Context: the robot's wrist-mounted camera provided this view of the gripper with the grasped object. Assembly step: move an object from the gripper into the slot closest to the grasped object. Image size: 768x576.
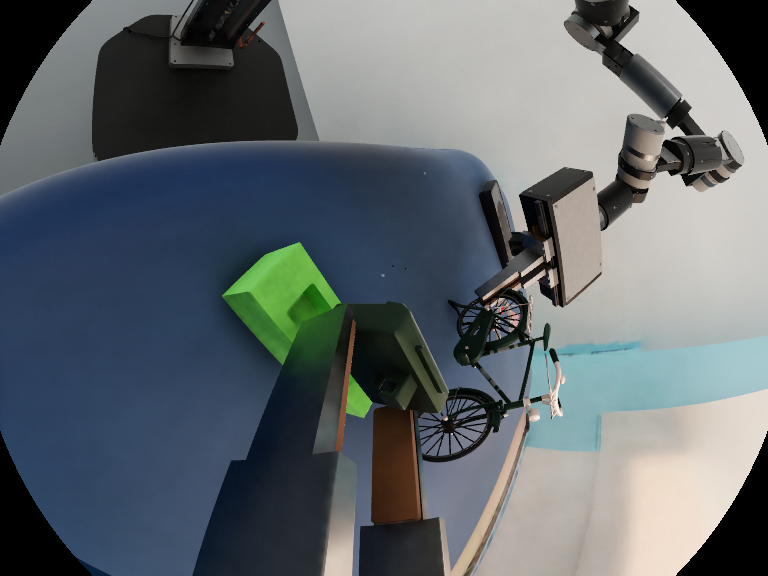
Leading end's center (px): [355, 357]
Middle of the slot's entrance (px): [331, 338]
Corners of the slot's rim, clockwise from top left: [312, 281], [368, 357], [350, 387], [285, 312]
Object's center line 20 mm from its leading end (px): [399, 361]
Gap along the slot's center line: 15.5 mm
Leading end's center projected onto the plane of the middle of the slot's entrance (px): [328, 353]
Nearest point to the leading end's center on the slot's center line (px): [358, 340]
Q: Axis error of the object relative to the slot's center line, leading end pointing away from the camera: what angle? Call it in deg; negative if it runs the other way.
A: 0
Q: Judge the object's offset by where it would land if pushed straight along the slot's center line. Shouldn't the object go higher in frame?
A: Yes
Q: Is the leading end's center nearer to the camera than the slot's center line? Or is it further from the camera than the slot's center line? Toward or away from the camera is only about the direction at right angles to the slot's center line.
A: Nearer
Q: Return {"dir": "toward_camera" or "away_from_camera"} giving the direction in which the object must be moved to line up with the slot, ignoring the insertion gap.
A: {"dir": "away_from_camera"}
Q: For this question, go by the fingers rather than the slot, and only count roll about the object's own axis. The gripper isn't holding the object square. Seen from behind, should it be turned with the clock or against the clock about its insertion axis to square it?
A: It should be turned against the clock.
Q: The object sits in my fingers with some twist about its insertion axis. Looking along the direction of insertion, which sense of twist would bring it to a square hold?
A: Counterclockwise
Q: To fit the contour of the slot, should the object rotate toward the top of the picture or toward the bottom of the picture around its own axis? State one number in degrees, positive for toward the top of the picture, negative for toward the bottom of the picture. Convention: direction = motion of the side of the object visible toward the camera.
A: -3
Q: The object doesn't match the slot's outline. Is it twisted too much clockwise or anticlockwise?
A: clockwise
